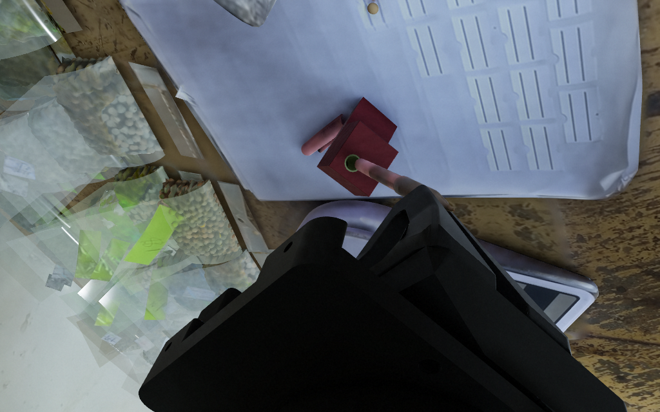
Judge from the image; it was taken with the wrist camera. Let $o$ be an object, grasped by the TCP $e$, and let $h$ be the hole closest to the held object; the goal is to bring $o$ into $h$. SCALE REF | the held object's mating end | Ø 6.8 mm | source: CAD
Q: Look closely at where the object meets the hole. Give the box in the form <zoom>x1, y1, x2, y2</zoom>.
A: <zoom>310, 120, 410, 220</zoom>
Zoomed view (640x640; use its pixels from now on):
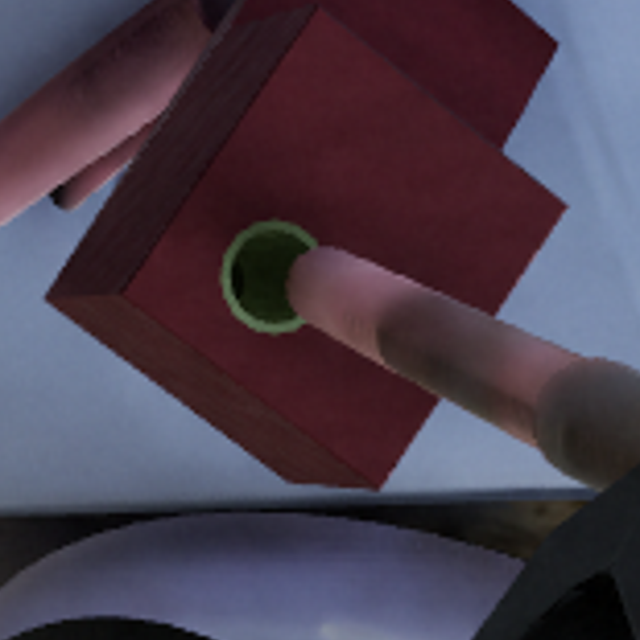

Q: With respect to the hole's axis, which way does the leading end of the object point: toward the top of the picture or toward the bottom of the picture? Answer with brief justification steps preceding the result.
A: Leading end at (321, 284)
50 mm back along its center line: (491, 368)
If it were straight, that would be at (578, 267)
The difference has a component of 94.9 px toward the bottom of the picture
At about 13.92 px/mm, that's 94.9 / 13.92 = 6.8 mm
Its tail end leans asin(6.8 / 50) = 8° that way, so its leading end points toward the top of the picture
Answer: Up

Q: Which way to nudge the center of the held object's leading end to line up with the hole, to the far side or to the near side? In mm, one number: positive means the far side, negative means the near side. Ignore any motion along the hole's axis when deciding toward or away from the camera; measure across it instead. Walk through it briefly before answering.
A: Leading end at (321, 284), hole at (274, 276)
Gap along the axis ≈ 3.0 mm
Pushed straight in, it lands at (308, 285)
Its miss has a component of 33.0 px to the far side
Scale that way ≈ 10.81 px/mm
Offset = 33.0 / 10.81 = 3.1 mm
Answer: -3.1

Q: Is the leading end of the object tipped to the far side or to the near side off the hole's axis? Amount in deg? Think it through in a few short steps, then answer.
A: Leading end at (321, 284)
50 mm back along its center line: (491, 368)
If it were straight, that would be at (578, 267)
The difference has a component of 87.1 px to the near side
At about 12.75 px/mm, that's 87.1 / 12.75 = 6.8 mm
Its tail end leans asin(6.8 / 50) = 8° that way, so its leading end points to the far side
Answer: Far side, 8 degrees

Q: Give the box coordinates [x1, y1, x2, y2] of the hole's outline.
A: [229, 229, 319, 324]

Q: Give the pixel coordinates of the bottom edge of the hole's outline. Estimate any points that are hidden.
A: (277, 324)

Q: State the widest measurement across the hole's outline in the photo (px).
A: 95 px

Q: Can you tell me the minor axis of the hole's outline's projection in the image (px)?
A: 88 px

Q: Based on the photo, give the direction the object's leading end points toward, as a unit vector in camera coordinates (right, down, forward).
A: [-0.19, -0.20, 0.96]

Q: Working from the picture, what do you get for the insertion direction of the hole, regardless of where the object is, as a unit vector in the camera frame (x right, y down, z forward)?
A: [-0.31, -0.05, 0.95]

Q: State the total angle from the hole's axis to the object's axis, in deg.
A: 11 degrees
